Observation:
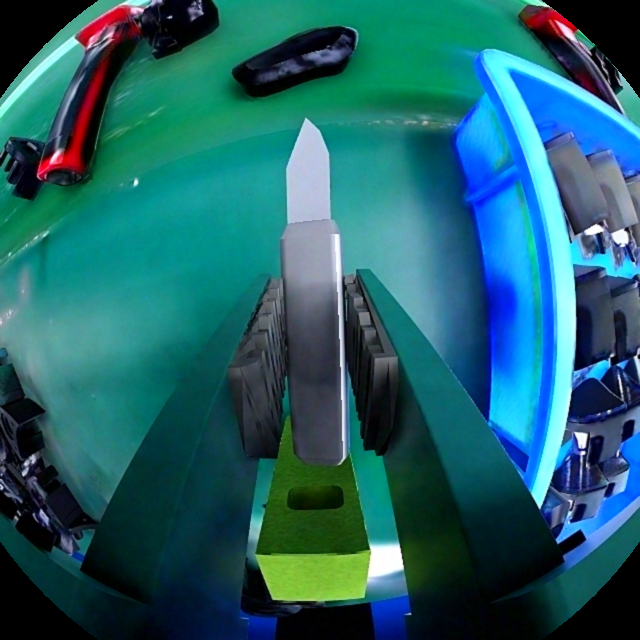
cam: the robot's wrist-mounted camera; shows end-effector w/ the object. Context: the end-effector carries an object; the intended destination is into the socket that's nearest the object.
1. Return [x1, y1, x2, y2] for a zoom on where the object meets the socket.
[170, 220, 510, 560]
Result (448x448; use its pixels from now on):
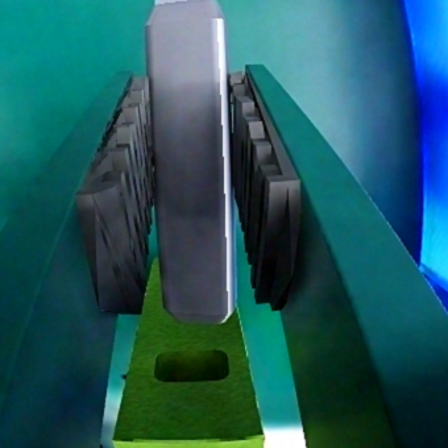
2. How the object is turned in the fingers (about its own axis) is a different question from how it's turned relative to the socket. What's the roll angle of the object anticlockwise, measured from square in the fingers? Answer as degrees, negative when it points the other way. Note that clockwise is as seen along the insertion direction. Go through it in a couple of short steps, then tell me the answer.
Across its leading end, its midline runs from (171, 312) to (231, 316)
Square in the fingers, that would run from (170, 315) to (231, 313)
So it's rolled about 10° clockwise
Answer: -10
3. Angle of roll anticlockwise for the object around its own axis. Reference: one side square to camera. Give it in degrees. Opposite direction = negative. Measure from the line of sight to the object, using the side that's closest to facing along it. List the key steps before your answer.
Across its leading end, its midline runs from (171, 312) to (231, 316)
Square to the camera, that would run from (170, 315) to (231, 312)
So it's rolled about 12° clockwise
Answer: -12
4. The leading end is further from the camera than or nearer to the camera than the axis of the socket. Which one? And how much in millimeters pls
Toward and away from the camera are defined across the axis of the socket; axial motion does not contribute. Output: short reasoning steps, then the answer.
Leading end at (200, 314), socket at (191, 365)
Gap along the axis ≈ 16.5 mm
Pushed straight in, it lands at (203, 360)
Its miss has a component of 4.9 px further from the camera
Scale that way ≈ 2.31 px/mm
Offset = 4.9 / 2.31 = 2.1 mm
Answer: further, 2.1 mm
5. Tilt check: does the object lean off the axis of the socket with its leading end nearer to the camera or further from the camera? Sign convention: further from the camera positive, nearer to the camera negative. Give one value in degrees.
-1
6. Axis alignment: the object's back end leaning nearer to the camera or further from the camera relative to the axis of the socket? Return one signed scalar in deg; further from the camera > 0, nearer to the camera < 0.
1
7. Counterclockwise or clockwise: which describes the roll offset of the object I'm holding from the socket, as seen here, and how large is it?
Clockwise, 11°.
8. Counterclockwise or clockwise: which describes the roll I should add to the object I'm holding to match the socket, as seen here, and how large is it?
Counterclockwise, 11°.
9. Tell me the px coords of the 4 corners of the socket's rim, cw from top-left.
(156, 351), (226, 348), (230, 379), (152, 381)
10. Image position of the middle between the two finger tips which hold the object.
(192, 119)
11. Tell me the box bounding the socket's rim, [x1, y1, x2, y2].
[152, 348, 230, 381]
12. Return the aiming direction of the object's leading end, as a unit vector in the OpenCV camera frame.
[0.05, 1.00, 0.08]
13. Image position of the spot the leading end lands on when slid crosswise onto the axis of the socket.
(188, 320)
